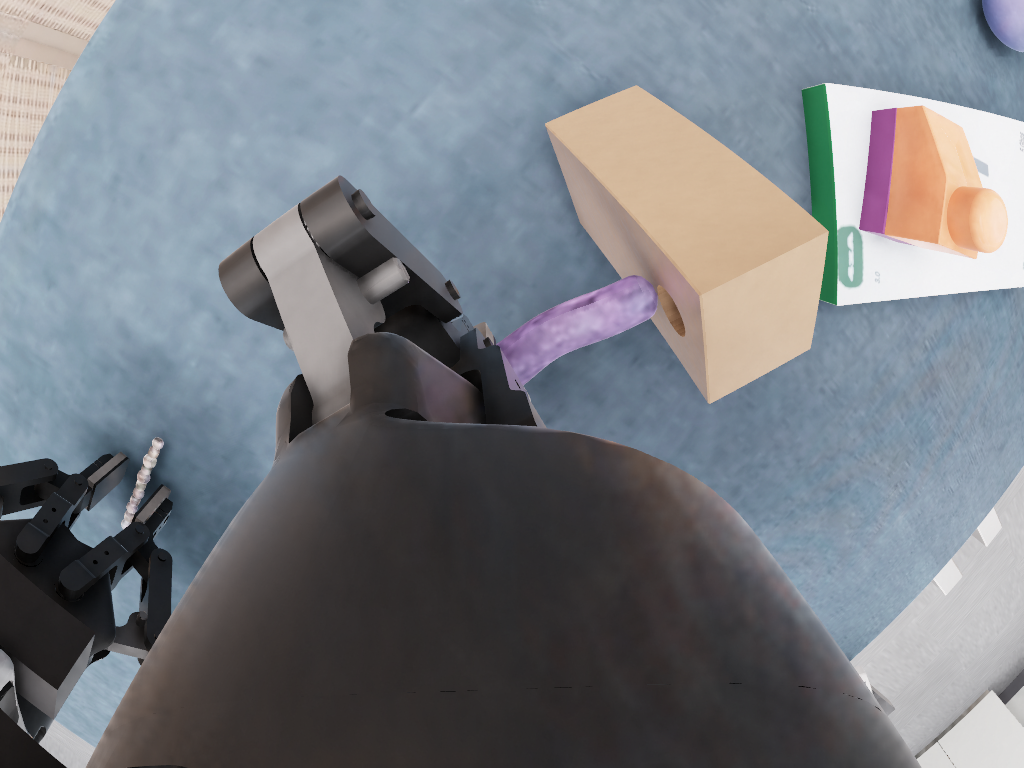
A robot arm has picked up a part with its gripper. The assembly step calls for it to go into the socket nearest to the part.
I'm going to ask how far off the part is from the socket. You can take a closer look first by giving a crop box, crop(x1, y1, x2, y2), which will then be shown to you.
crop(500, 160, 740, 400)
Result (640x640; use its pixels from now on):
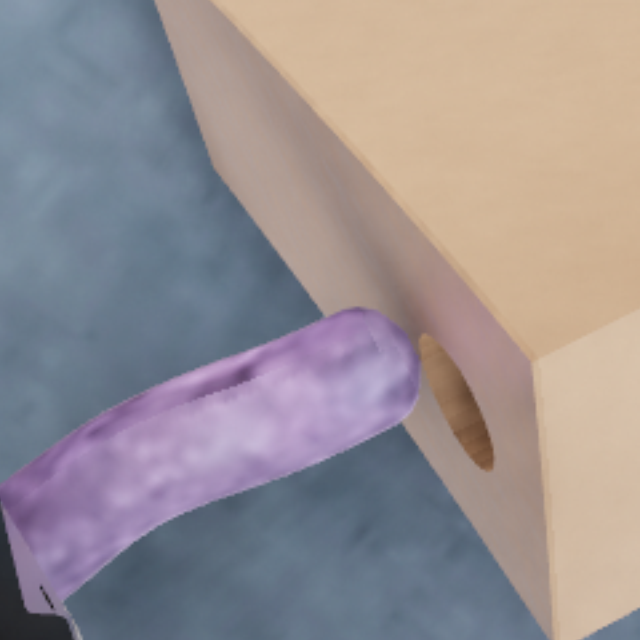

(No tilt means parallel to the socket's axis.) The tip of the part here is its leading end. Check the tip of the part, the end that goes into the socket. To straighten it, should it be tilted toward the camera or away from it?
Away from it

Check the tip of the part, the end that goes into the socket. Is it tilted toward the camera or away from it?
Toward the camera

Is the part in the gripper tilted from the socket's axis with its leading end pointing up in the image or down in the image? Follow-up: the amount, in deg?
down, 3 deg

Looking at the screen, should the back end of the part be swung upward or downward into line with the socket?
downward

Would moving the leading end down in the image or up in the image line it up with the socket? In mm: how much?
down, 7.5 mm

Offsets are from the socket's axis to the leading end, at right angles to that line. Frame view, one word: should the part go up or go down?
down
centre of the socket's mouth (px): (456, 403)
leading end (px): (415, 350)
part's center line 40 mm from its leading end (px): (103, 486)
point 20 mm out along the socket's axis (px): (303, 479)
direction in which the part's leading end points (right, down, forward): [0.88, -0.38, -0.28]
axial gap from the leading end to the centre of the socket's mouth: 1.5 mm
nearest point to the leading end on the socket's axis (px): (444, 408)
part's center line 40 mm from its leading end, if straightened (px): (103, 504)
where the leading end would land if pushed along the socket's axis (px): (426, 344)
